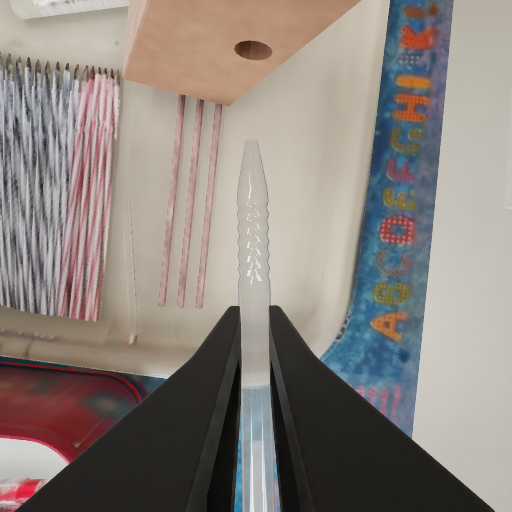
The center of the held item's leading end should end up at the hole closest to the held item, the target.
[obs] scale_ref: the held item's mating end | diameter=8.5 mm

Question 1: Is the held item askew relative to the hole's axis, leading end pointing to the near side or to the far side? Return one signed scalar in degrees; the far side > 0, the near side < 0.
1
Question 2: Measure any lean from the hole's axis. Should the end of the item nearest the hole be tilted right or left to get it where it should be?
right
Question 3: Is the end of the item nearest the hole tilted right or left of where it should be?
left
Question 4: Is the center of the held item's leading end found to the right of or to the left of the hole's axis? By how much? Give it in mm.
right, 2.1 mm
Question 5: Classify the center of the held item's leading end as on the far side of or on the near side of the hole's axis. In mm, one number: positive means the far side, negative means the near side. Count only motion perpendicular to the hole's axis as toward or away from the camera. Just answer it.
-4.1
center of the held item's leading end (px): (251, 140)
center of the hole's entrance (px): (253, 50)
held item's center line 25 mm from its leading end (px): (253, 224)
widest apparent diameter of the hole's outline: 38 px
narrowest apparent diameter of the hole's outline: 19 px
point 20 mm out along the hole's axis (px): (246, 116)
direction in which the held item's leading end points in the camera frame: [-0.02, -1.00, 0.00]
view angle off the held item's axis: 74 degrees
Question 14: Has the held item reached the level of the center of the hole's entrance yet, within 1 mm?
no
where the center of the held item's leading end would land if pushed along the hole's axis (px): (260, 44)
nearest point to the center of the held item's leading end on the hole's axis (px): (244, 143)
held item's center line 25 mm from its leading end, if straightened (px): (243, 224)
